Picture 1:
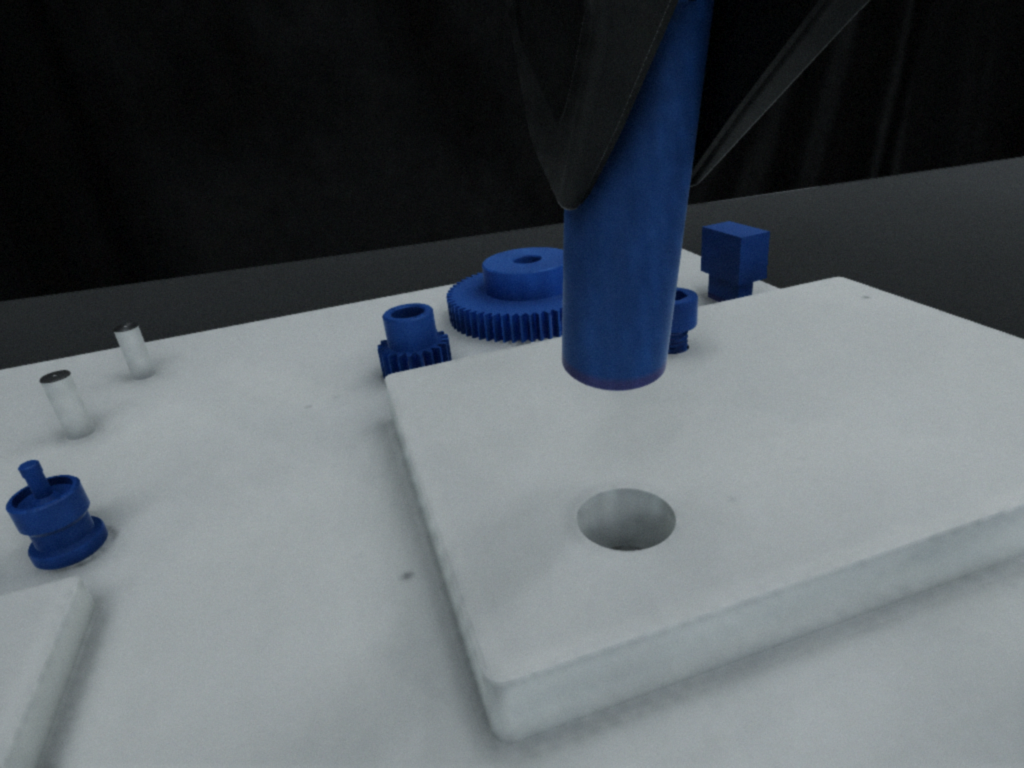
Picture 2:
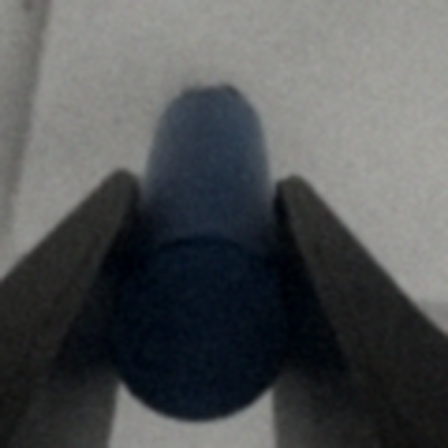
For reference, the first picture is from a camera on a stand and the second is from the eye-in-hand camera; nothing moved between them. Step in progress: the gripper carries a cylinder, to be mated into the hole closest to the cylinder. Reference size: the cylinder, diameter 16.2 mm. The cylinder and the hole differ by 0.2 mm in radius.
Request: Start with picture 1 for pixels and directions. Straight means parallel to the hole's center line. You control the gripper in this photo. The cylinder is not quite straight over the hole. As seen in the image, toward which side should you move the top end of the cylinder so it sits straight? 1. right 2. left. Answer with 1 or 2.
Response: 2
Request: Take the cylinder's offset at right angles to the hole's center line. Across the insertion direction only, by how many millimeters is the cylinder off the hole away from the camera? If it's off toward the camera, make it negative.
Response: +2 mm
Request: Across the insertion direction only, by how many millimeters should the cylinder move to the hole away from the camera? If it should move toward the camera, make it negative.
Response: -2 mm
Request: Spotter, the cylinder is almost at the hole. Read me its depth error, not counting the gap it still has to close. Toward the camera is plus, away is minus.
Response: -2 mm
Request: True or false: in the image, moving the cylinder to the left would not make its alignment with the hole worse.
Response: False
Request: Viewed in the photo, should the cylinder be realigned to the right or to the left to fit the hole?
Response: Right
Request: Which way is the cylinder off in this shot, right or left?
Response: It's off to the left.
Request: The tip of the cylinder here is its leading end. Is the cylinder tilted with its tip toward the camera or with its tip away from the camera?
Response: It's tilted 9° with its tip away from the camera.
